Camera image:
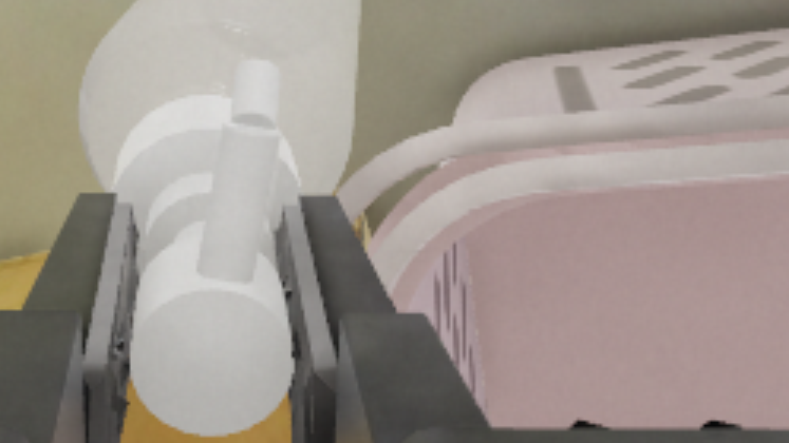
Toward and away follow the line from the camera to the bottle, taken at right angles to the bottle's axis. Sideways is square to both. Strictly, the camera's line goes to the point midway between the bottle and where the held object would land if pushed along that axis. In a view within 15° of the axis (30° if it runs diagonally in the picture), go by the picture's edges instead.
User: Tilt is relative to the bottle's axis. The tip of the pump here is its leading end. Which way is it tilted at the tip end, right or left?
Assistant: left

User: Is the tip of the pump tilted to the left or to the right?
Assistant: The tip is tilted to the left.

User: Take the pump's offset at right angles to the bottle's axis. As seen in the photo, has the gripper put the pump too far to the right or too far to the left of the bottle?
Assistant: It has put it too far to the right.

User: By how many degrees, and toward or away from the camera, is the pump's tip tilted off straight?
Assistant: 7.2 degrees, away from the camera.

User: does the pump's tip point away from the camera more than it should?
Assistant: yes

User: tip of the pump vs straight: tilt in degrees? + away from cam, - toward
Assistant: +7.2°

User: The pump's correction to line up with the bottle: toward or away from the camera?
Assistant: Away

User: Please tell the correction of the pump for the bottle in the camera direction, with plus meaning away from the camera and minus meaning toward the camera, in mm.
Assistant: +3.5 mm
